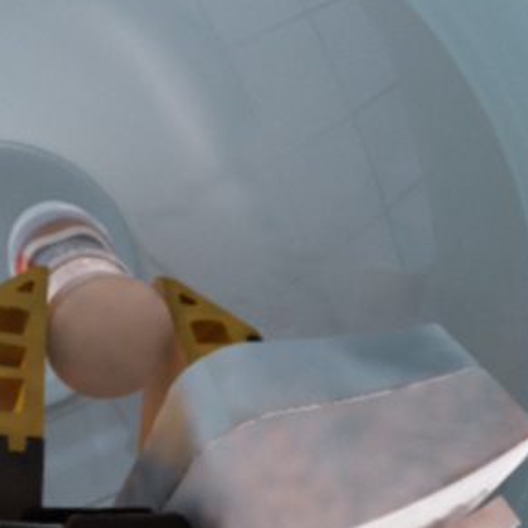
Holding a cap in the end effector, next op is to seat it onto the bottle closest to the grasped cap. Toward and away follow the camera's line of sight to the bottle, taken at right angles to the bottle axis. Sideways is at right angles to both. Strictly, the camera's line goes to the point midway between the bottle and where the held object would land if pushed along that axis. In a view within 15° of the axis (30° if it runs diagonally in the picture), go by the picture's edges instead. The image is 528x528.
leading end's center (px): [102, 330]
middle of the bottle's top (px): [92, 313]
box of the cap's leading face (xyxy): [41, 270, 161, 386]
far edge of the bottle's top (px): [115, 352]
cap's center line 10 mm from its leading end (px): [109, 337]
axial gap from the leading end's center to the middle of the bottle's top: 18 mm
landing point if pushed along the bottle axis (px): [92, 312]
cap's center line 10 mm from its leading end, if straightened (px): [109, 341]
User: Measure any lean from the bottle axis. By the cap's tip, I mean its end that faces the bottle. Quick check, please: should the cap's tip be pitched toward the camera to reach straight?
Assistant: Yes
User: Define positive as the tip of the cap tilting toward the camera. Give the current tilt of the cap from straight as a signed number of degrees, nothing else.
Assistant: -7
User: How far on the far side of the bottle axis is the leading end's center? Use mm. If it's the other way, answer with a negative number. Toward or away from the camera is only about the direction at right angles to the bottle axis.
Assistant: 0
